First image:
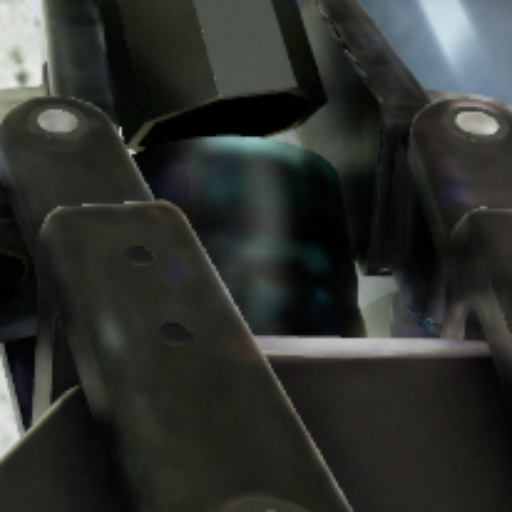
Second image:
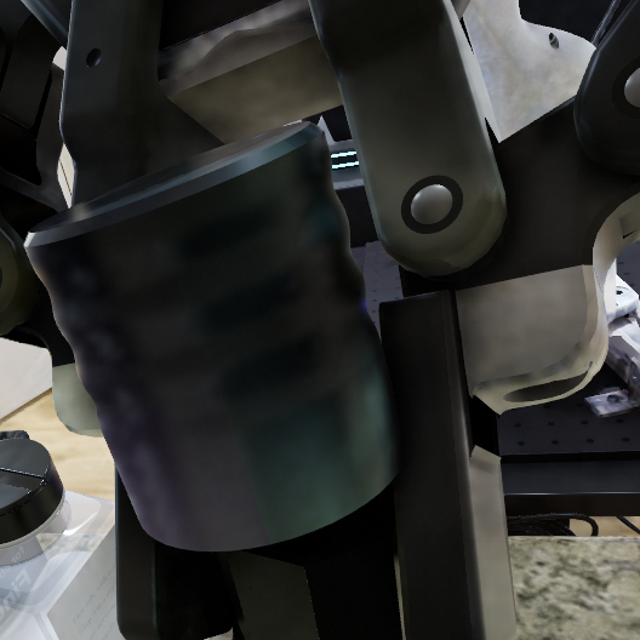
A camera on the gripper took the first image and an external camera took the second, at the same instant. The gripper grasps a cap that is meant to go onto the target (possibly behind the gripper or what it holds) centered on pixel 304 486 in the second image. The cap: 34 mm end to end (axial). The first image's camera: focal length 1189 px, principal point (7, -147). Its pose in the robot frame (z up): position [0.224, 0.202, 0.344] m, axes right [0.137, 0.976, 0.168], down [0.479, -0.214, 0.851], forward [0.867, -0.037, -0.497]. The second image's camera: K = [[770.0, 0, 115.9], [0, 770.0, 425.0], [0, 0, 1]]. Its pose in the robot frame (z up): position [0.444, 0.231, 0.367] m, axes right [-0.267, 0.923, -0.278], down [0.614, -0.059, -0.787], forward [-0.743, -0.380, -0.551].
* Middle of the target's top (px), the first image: (224, 125)
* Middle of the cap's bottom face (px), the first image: (214, 192)
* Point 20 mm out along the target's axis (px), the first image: (269, 290)
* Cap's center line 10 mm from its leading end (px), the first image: (223, 270)
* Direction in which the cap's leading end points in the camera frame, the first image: [0.01, -0.76, 0.65]
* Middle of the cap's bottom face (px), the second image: (265, 470)
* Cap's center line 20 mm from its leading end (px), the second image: (210, 307)
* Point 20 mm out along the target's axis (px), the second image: (277, 348)
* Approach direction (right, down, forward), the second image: [0.28, 0.79, 0.55]
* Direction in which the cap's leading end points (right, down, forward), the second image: [0.35, 0.87, 0.33]
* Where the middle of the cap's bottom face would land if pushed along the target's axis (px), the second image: (275, 513)
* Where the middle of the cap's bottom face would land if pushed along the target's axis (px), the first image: (201, 140)

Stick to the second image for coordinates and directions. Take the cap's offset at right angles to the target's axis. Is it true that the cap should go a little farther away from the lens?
Yes

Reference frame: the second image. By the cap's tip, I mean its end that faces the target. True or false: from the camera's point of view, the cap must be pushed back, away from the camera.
True

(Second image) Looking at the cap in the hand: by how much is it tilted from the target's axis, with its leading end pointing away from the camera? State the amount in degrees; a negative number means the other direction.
-13

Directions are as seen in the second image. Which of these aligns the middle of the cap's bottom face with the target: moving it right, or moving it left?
Right

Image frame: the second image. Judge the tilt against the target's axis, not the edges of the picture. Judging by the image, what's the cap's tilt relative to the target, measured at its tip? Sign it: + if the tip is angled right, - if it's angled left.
6°

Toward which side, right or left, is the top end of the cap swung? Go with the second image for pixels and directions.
left

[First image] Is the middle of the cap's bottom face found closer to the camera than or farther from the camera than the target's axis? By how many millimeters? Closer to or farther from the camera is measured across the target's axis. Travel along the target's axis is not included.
4.4 mm farther

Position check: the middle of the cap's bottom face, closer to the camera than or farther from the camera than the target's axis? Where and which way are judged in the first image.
Farther
